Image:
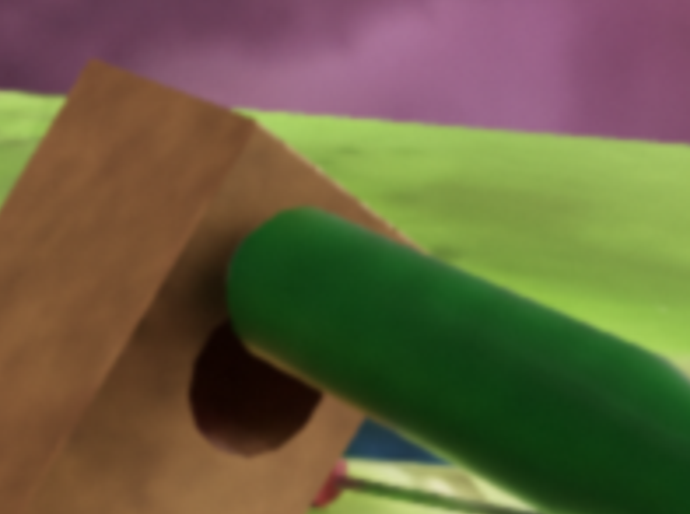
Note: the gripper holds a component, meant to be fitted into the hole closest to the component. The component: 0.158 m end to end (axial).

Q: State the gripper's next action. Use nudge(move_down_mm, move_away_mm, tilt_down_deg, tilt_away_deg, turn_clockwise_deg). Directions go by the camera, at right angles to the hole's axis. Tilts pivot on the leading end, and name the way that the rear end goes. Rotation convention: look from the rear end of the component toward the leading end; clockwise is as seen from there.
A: nudge(10.9, 7.0, 0, -1, 0)
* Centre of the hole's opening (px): (260,380)
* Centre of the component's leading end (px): (265,270)
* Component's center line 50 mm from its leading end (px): (591,427)
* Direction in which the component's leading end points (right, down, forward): [-0.57, -0.36, 0.74]
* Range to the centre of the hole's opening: 19.2 cm
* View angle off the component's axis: 39°
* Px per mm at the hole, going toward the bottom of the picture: 9.0
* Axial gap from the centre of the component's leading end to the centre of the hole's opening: 0.5 mm
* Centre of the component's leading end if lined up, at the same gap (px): (263,381)
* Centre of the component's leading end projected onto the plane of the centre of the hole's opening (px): (262,269)
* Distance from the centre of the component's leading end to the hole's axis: 12.9 mm
